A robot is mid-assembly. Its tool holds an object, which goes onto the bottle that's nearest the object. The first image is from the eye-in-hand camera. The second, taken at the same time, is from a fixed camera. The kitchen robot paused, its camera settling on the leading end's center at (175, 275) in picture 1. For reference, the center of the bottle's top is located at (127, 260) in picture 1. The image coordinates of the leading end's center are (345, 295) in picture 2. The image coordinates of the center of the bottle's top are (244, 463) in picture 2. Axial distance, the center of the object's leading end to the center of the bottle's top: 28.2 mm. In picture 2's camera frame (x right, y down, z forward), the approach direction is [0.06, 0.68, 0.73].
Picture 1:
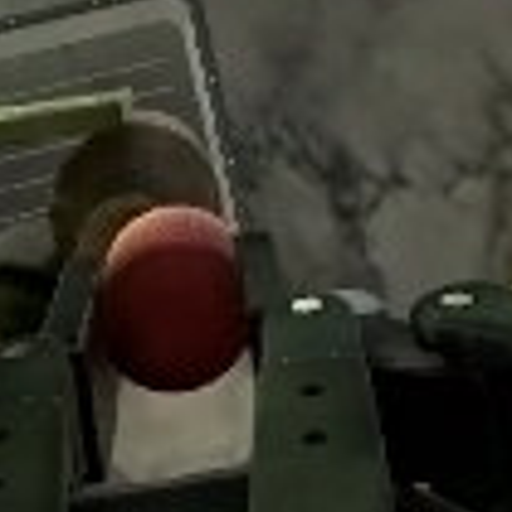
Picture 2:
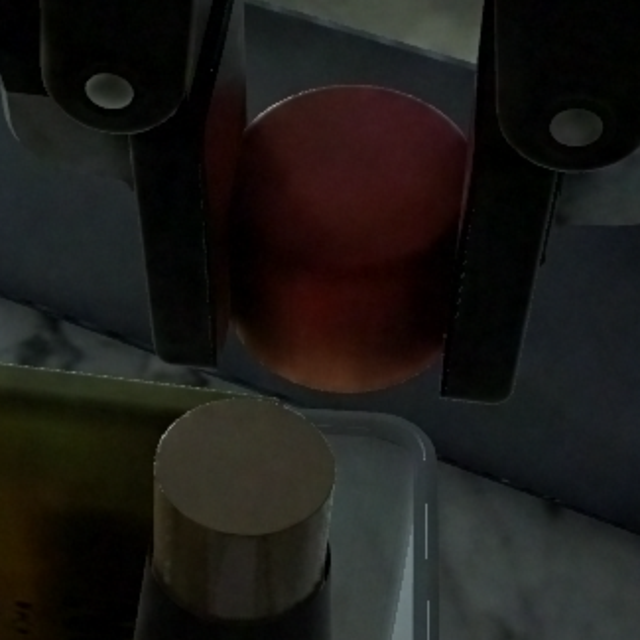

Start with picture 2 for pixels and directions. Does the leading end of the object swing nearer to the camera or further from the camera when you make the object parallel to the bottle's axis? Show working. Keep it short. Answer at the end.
If it were straight, the object would be seen about 46° from end-on
It's seen about 37° from end-on
Its back end leans 46 - 37 = 9° nearer to the camera, so its leading end points further from the camera
Final answer: nearer
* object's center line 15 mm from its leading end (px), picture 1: (177, 308)
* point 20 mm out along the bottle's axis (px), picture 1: (123, 281)
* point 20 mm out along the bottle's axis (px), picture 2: (251, 345)
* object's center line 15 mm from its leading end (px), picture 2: (352, 204)
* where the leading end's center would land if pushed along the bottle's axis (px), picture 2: (327, 467)
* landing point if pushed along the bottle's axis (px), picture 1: (174, 247)

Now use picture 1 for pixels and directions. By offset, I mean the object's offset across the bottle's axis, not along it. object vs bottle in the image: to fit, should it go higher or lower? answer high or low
low

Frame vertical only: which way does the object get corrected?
Toward the bottom
